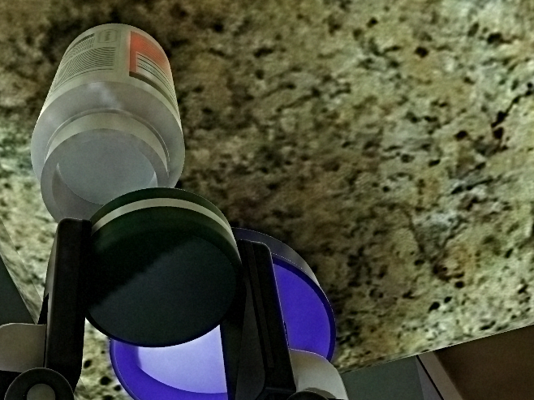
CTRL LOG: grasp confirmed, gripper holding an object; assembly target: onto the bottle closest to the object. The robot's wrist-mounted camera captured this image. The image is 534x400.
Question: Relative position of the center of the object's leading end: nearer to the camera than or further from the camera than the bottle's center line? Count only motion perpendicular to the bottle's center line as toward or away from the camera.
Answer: Further
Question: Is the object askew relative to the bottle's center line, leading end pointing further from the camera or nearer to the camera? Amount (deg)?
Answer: 6° nearer
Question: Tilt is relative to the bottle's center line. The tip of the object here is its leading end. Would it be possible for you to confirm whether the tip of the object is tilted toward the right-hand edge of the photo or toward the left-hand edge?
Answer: It is tilted toward the left-hand edge.
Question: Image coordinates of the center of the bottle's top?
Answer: (104, 187)
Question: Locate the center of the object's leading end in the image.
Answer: (155, 251)
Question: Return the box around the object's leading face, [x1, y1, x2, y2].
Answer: [76, 186, 233, 308]
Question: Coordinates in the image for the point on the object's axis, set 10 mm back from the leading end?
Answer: (159, 279)
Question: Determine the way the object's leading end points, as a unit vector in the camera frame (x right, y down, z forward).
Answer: [-0.08, -0.47, 0.88]
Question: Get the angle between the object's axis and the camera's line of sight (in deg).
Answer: 41
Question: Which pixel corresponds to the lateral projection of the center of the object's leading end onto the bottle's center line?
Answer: (99, 241)
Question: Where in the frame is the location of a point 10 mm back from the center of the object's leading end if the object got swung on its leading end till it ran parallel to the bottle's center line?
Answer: (157, 276)
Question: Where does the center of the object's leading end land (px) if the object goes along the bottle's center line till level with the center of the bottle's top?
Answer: (152, 196)
